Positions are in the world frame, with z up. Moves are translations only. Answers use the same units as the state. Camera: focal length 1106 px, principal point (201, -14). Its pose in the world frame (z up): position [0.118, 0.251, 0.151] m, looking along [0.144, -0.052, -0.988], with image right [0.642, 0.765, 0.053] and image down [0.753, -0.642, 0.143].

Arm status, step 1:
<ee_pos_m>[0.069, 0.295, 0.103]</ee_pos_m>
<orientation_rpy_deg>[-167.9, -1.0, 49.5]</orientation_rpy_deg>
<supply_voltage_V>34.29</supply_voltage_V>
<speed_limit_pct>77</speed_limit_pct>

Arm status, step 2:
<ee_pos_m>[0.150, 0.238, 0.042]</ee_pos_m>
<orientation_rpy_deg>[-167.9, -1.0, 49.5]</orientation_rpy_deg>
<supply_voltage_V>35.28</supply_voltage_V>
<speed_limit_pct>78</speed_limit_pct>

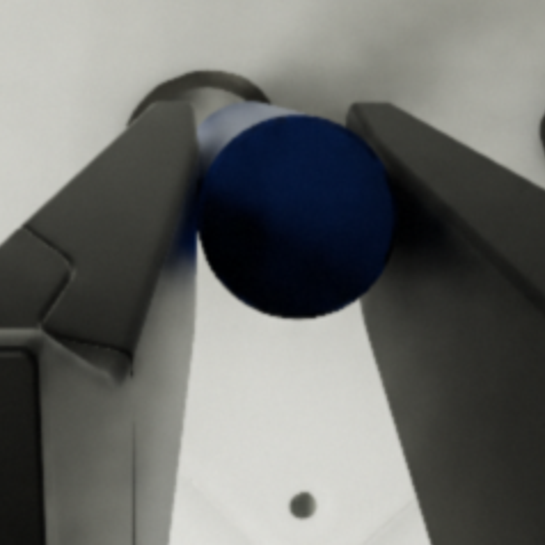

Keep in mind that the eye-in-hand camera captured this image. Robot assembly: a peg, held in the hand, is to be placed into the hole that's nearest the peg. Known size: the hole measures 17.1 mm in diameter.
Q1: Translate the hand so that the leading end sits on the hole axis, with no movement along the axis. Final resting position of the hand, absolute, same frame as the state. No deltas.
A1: [0.146, 0.234, 0.042]

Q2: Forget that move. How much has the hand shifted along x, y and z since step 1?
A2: [0.081, -0.057, -0.061]
